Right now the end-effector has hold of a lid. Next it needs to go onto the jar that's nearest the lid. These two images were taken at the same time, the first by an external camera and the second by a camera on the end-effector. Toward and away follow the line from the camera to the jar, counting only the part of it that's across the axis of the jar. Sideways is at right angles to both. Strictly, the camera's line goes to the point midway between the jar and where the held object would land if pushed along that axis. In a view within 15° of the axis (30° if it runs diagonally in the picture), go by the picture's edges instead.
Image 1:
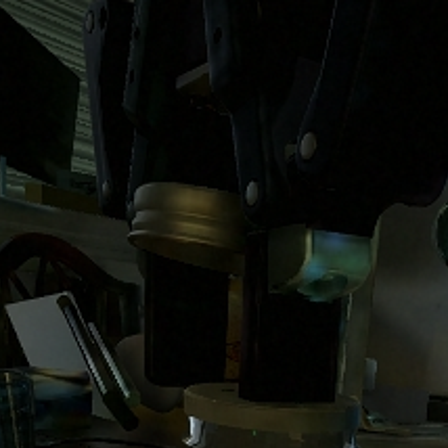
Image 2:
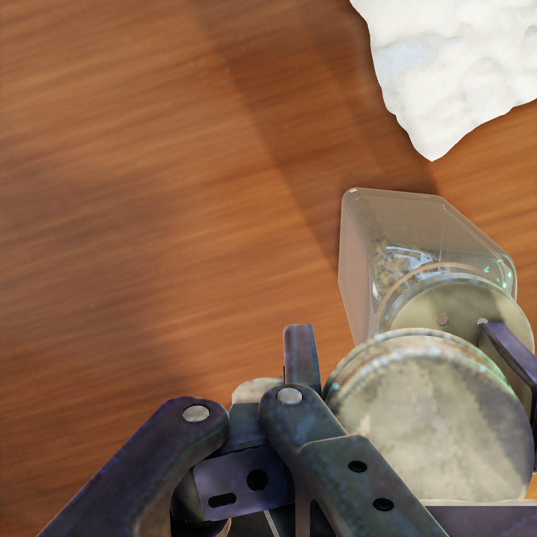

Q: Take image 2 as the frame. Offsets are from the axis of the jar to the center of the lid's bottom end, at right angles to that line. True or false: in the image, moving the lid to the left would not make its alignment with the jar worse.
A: False

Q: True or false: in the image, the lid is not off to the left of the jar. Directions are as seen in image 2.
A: False

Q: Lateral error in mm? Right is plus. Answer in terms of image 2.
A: -17.2 mm

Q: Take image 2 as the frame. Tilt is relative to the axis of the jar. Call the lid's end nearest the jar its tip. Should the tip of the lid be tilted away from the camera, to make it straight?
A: No
